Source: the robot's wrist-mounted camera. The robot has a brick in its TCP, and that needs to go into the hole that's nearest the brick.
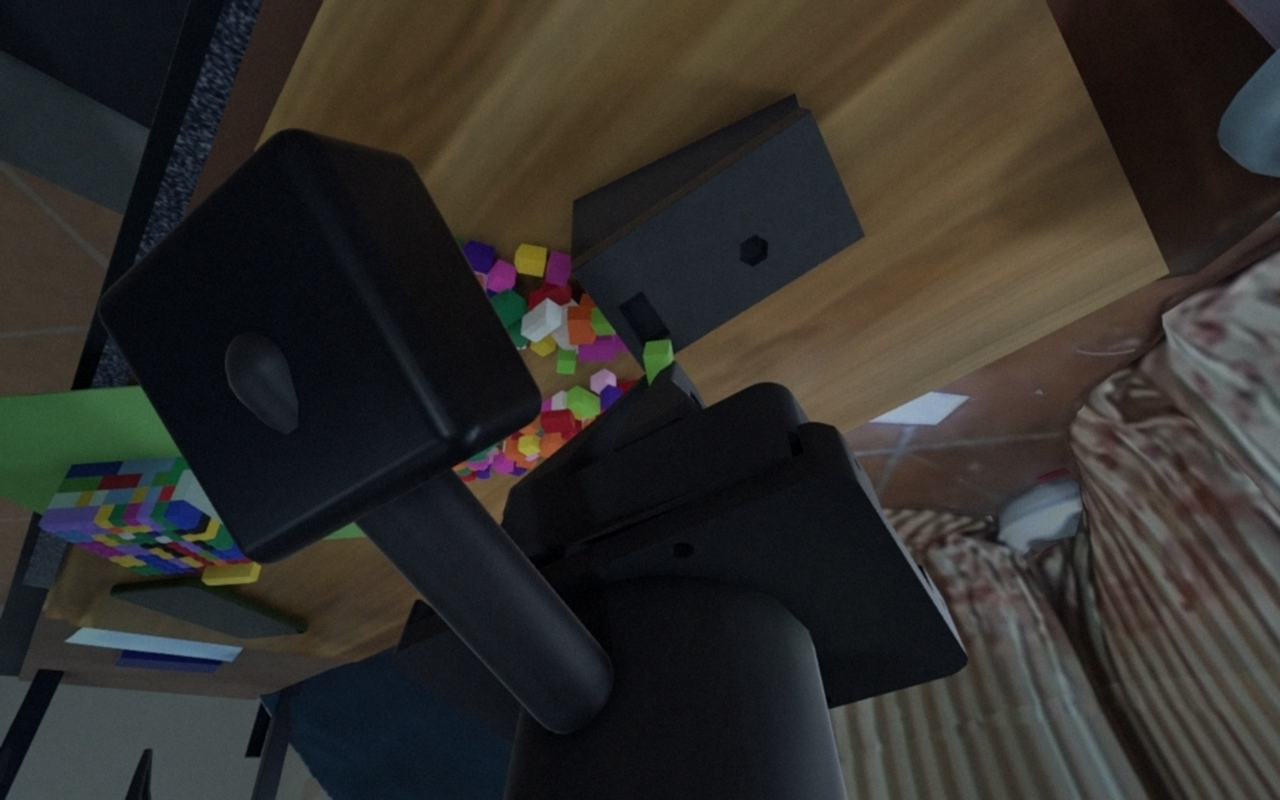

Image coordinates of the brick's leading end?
[662, 362]
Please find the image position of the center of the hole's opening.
[643, 321]
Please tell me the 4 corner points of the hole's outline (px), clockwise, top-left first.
[614, 308], [641, 290], [671, 333], [644, 350]
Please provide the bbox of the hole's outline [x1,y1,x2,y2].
[614, 290, 671, 350]
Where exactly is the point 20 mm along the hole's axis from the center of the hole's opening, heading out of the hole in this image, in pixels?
[650, 345]
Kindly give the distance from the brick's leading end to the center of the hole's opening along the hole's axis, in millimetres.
14 mm
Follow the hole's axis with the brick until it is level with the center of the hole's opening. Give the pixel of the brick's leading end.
[656, 345]
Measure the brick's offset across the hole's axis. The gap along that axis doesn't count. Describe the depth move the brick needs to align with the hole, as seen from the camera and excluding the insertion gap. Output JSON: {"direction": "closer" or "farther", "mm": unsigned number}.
{"direction": "closer", "mm": 10}
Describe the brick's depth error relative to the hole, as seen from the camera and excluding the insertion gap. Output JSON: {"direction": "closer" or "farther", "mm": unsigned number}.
{"direction": "farther", "mm": 10}
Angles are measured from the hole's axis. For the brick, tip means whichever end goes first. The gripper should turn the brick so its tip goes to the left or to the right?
So the tip goes to the left.
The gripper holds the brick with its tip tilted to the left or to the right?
The tip is tilted to the right.
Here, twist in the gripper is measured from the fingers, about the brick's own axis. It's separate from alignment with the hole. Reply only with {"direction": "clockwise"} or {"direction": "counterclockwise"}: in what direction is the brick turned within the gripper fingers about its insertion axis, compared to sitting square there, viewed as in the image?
{"direction": "clockwise"}
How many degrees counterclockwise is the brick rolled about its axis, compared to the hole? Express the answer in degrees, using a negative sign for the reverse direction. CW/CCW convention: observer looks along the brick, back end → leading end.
-22
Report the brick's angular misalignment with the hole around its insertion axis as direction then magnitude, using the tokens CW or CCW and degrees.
CW 22
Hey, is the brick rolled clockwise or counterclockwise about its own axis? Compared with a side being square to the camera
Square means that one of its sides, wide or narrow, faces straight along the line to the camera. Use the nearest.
Counterclockwise
